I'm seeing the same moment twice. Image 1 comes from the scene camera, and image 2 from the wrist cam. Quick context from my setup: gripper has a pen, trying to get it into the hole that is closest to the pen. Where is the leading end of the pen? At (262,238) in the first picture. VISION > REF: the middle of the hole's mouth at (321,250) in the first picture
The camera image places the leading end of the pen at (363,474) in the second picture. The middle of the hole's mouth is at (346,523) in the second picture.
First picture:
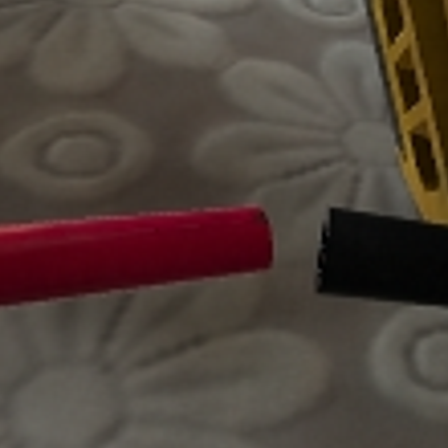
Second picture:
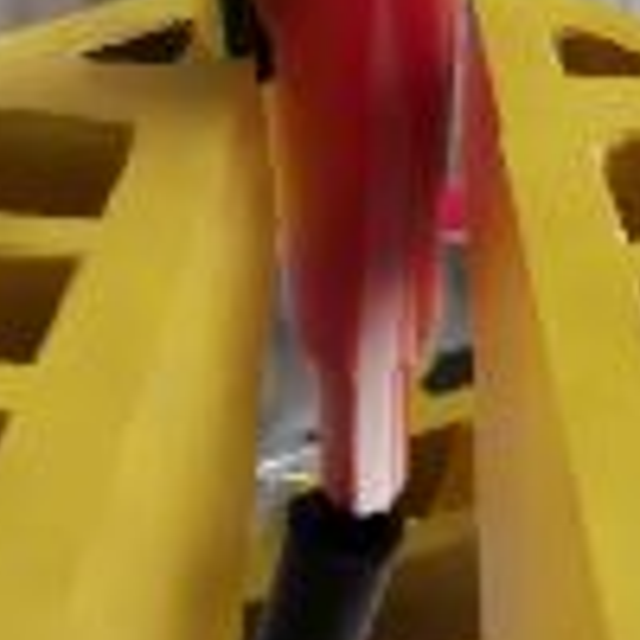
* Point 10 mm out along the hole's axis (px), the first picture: (230,238)
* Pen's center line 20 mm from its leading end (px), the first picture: (53,261)
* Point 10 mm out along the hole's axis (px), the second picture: (367,457)
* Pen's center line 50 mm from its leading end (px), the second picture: (359,207)
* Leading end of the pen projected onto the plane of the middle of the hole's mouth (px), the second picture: (350,518)
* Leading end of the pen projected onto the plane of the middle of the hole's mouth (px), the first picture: (321,246)
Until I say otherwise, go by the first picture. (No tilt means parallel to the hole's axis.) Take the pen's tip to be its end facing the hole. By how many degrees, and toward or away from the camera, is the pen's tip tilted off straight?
17 degrees, away from the camera.
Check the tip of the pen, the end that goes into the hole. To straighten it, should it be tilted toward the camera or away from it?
Toward the camera
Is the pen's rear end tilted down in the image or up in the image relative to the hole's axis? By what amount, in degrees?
Down, 14°
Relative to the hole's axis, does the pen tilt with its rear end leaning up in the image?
No
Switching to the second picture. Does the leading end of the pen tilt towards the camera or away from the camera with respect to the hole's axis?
Away
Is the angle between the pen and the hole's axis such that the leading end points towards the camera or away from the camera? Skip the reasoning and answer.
Away
